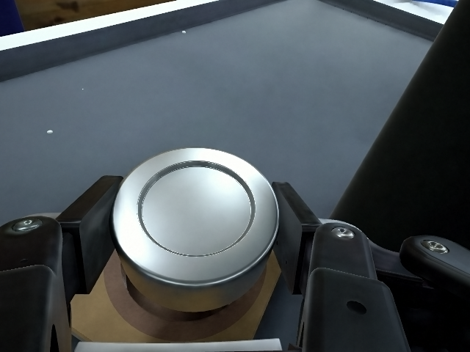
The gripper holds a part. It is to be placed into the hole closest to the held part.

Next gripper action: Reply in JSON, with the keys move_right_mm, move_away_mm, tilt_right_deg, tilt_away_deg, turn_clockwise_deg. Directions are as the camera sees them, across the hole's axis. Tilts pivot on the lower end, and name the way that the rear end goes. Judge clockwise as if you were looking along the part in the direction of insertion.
{"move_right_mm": -3.7, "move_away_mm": 4.6, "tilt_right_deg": 0, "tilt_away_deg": 1, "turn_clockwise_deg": 0}
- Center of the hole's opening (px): (188, 252)
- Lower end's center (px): (197, 235)
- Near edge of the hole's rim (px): (188, 321)
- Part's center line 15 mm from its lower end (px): (197, 214)
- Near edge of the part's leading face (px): (199, 312)
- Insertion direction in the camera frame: [-0.10, 0.67, 0.73]
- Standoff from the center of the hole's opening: 22.1 mm
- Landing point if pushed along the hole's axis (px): (197, 261)
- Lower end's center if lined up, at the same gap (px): (187, 226)
